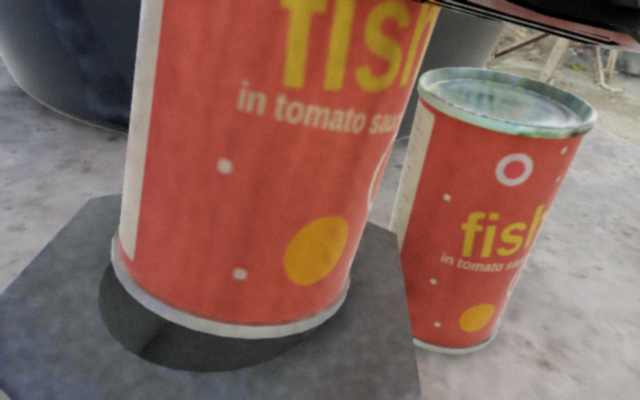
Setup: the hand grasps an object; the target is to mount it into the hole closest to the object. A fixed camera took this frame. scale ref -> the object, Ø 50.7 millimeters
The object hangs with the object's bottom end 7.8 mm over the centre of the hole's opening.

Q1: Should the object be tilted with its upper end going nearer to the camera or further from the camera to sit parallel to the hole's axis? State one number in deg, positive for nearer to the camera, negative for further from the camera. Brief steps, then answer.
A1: If it were straight, the object would be seen about 50° from end-on
It's seen about 58° from end-on
Its upper end leans 58 - 50 = 8° further from the camera, so its lower end points nearer to the camera
=> 8

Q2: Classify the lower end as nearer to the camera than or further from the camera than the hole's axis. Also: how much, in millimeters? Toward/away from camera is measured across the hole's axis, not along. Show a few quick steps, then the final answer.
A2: Lower end at (237, 257), hole at (222, 275)
Gap along the axis ≈ 7.8 mm
Pushed straight in, it lands at (237, 283)
Its miss has a component of 9.0 px nearer to the camera
Scale that way ≈ 2.96 px/mm
Offset = 9.0 / 2.96 = 3.0 mm
=> Nearer, 3.0 mm

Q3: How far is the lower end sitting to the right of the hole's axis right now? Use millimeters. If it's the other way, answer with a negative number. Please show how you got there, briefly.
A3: Lower end at (237, 257), hole at (222, 275)
Gap along the axis ≈ 7.8 mm
Pushed straight in, it lands at (237, 283)
Its miss has a component of 14.9 px to the right
Scale that way ≈ 4.37 px/mm
Offset = 14.9 / 4.37 = 3.4 mm
=> 3.4

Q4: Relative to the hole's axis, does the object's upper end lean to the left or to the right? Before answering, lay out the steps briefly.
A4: Lower end at (237, 257)
50 mm back along its center line: (289, 23)
If it were straight, that would be at (237, 19)
The difference has a component of 55.0 px to the right
At about 5.93 px/mm, that's 55.0 / 5.93 = 9.3 mm
Its upper end leans asin(9.3 / 50) = 11° that way, so its lower end points to the left
=> Right

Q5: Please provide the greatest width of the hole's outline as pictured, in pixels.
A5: 235 px

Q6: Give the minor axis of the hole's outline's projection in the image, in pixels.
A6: 159 px

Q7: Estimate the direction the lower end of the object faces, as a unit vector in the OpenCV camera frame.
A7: [-0.26, 0.88, 0.39]
